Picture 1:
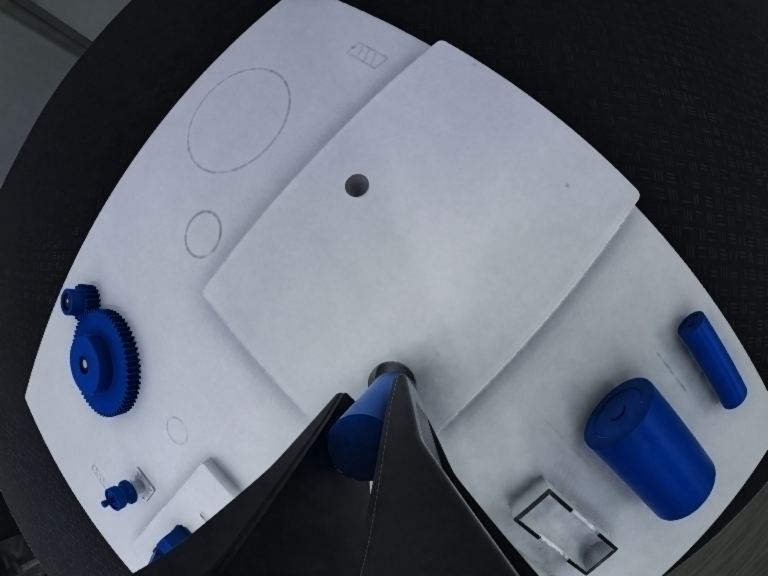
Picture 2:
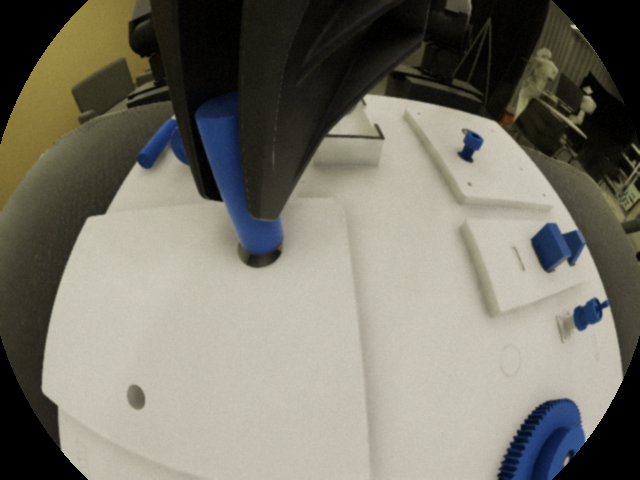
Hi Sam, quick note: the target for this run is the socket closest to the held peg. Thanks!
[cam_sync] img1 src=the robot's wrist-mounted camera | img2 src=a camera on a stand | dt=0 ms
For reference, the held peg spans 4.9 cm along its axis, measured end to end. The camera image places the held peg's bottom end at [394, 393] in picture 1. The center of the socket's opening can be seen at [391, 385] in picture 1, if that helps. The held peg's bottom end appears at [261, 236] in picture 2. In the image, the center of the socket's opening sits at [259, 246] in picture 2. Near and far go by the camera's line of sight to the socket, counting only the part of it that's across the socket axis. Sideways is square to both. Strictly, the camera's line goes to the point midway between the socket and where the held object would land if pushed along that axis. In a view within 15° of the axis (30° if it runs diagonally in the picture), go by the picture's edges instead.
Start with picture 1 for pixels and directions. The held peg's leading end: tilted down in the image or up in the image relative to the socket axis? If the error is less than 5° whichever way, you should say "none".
none
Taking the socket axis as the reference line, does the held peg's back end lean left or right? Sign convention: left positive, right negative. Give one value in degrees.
0
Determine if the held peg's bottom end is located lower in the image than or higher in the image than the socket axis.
Lower
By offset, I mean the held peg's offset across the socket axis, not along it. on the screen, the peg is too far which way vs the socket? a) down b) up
a
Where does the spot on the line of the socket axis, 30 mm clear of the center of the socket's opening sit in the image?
[375, 408]
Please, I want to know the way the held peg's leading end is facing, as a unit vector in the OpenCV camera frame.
[0.17, 0.04, 0.98]
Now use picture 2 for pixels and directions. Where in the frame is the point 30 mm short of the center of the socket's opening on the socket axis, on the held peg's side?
[239, 185]
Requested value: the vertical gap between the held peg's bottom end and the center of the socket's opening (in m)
0.002
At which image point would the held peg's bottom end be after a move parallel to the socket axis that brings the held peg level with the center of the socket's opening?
[263, 240]
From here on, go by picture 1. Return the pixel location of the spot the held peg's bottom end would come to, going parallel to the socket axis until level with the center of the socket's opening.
[395, 392]
